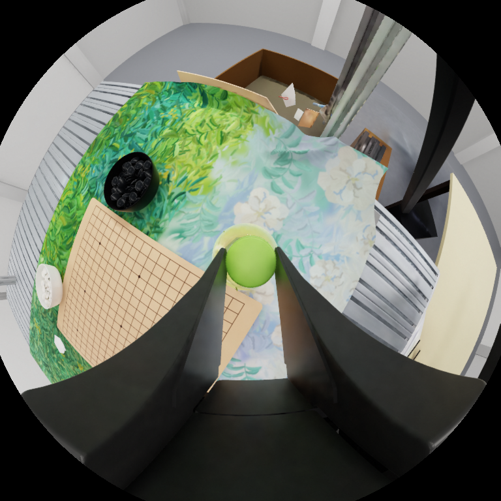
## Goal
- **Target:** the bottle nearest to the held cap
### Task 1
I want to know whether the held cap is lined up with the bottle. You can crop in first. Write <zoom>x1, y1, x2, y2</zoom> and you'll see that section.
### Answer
<zoom>200, 210, 300, 310</zoom>
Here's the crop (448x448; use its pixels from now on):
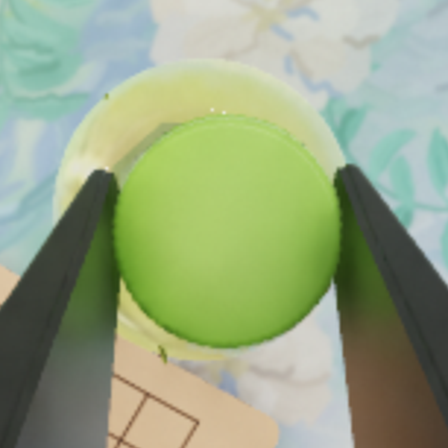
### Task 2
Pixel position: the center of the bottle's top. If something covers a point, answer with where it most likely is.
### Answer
[191, 205]
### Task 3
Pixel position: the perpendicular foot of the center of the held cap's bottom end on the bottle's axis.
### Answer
[190, 204]
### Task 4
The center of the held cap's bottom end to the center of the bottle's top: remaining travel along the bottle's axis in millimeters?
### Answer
Unclear from nearly end-on: roughly 1 to 15 mm. A side view would help.
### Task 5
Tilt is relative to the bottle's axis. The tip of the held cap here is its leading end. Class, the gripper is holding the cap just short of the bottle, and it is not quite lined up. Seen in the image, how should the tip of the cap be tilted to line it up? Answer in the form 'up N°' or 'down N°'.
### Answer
down 4°
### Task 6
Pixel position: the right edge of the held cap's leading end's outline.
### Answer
[338, 225]
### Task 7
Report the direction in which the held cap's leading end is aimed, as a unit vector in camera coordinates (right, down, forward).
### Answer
[-0.01, -0.02, 1.00]
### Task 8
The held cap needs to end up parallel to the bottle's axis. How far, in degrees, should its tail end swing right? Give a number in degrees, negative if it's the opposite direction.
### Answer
0
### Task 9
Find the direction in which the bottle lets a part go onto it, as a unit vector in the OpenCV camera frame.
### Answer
[0.00, 0.05, 1.00]
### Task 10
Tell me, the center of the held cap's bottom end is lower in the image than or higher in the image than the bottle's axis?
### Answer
Lower
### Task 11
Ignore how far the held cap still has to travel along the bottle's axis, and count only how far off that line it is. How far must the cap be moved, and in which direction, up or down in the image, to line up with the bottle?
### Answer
3.1 mm up
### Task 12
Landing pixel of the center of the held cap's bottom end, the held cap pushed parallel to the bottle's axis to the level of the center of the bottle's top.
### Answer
[227, 225]
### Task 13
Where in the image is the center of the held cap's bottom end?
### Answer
[227, 225]
